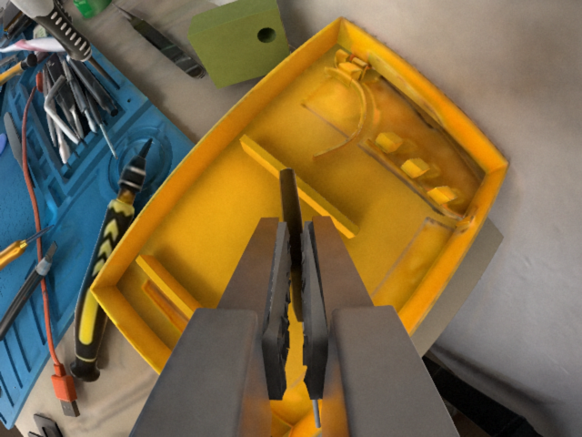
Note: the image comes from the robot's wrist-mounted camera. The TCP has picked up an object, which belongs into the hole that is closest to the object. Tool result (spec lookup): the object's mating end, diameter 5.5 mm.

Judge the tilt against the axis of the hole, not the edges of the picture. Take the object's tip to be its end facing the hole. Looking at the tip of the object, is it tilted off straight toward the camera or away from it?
Toward
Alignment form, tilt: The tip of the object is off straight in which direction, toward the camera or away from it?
The tip is off straight by 11° toward the camera.
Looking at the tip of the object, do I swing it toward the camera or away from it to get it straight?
Away
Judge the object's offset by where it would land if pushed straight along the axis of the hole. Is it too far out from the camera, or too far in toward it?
Too far out from the camera, 1.9 mm.
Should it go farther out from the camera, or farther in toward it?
Farther in toward the camera, 1.9 mm.
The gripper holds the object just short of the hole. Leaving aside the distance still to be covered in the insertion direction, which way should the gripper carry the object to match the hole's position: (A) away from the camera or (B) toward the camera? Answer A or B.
B
